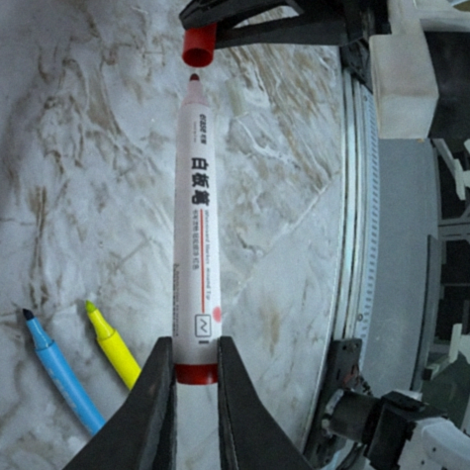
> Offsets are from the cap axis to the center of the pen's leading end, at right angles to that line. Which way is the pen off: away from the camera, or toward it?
away
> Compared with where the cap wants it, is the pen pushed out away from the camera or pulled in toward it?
Pushed out
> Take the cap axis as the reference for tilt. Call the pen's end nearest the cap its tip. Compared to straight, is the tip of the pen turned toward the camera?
No
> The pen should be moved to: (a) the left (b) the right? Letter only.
b
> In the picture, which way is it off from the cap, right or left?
left
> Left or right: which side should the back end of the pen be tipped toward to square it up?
Left
